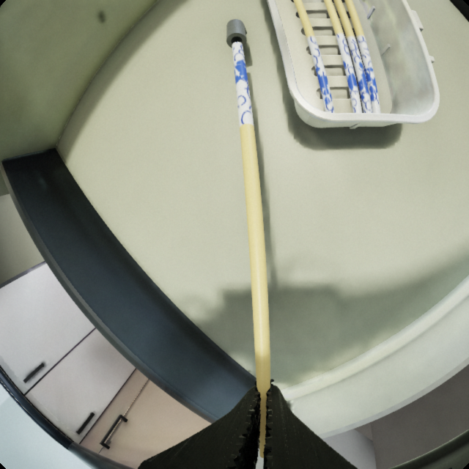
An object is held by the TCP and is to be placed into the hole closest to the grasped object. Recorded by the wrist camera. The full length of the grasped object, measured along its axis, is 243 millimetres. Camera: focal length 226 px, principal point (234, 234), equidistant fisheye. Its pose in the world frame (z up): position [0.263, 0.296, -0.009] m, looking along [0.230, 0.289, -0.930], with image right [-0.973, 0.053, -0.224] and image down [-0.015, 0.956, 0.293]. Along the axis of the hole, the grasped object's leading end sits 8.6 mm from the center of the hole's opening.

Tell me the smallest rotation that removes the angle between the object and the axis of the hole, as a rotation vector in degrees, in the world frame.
[9, 1, 0]
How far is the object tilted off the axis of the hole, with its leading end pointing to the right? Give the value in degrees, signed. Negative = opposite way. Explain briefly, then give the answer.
Leading end at (237, 45)
50 mm back along its center line: (243, 92)
If it were straight, that would be at (240, 82)
The difference has a component of 2.3 px to the right
At about 1.9 px/mm, that's 2.3 / 1.9 = 1.2 mm
Its rear end leans asin(1.2 / 50) = 1° that way, so its leading end points to the left
Final answer: -1
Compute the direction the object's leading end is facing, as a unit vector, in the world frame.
[0.11, -0.90, -0.42]
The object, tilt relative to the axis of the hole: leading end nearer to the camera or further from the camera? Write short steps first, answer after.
If it were straight, the object would be seen about 24° from end-on
It's seen about 33° from end-on
Its rear end leans 33 - 24 = 9° further from the camera, so its leading end points nearer to the camera
Final answer: Nearer
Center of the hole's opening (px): (236, 41)
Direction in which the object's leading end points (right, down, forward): [-0.06, -0.99, 0.15]
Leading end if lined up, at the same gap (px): (237, 45)
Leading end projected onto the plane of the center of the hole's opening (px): (236, 40)
